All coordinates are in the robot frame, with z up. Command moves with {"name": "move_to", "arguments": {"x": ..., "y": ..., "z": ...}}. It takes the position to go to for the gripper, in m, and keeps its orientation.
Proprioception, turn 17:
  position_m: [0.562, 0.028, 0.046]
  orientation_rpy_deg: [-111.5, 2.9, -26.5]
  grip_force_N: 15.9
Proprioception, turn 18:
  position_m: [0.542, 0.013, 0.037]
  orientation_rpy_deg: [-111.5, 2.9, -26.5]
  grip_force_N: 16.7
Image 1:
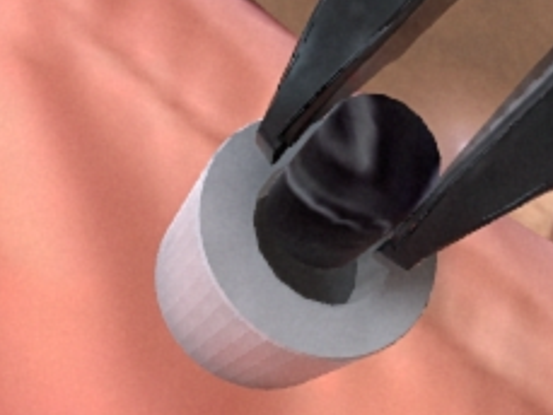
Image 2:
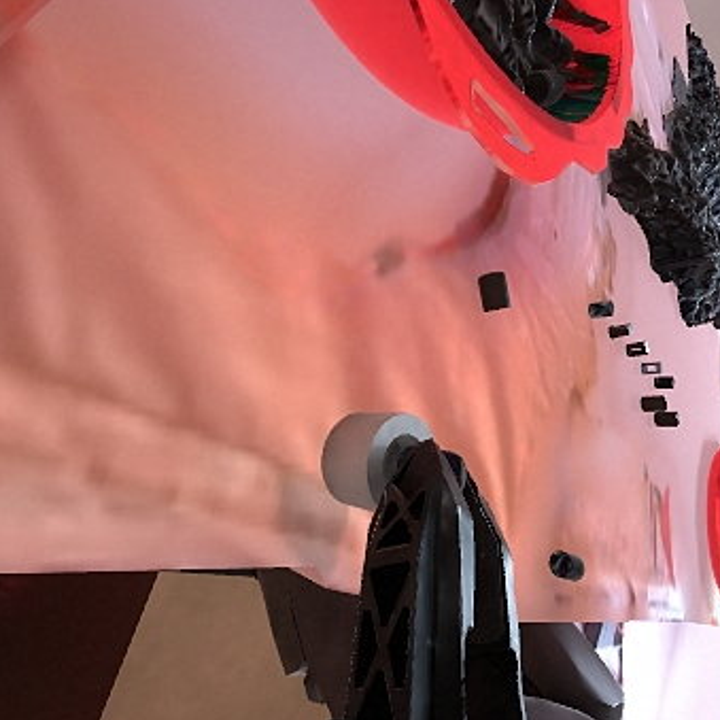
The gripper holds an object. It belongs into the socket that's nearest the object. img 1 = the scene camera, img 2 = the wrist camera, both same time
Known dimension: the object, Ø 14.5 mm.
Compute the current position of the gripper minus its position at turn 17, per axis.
[-0.020, -0.015, -0.009]

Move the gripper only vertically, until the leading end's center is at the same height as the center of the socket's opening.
{"name": "move_to", "arguments": {"x": 0.542, "y": 0.013, "z": 0.036}}
